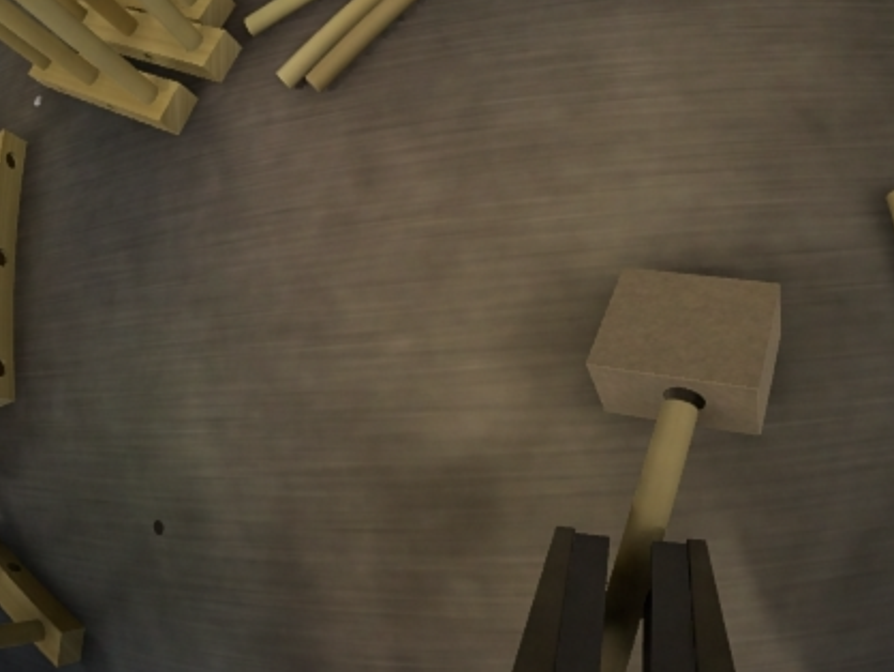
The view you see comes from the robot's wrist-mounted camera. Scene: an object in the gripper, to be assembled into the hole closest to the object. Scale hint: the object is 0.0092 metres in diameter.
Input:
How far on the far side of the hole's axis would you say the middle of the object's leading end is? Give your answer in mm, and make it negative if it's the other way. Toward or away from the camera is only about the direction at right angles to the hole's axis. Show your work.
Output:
Leading end at (680, 406), hole at (684, 399)
Gap along the axis ≈ 3.7 mm
Pushed straight in, it lands at (684, 394)
Its miss has a component of 5.0 px to the near side
Scale that way ≈ 1.95 px/mm
Offset = 5.0 / 1.95 = 2.6 mm
=> -2.6

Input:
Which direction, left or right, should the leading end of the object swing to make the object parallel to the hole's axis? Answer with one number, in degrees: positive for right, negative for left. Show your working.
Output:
Leading end at (680, 406)
50 mm back along its center line: (624, 601)
If it were straight, that would be at (625, 597)
The difference has a component of 0.2 px right
At about 4.51 px/mm, that's 0.2 / 4.51 = 0.0 mm
Its tail end leans asin(0.0 / 50) = 0° that way
=> 0

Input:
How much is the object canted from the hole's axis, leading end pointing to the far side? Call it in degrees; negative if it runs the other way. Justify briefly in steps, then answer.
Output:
If it were straight, the object would be seen about 61° from end-on
It's seen about 69° from end-on
Its tail end leans 69 - 61 = 8° to the far side, so its leading end points to the near side
=> -8
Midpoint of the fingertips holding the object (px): (626, 576)
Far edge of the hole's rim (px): (681, 409)
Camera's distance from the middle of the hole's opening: 17.2 cm
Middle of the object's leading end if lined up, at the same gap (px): (681, 411)
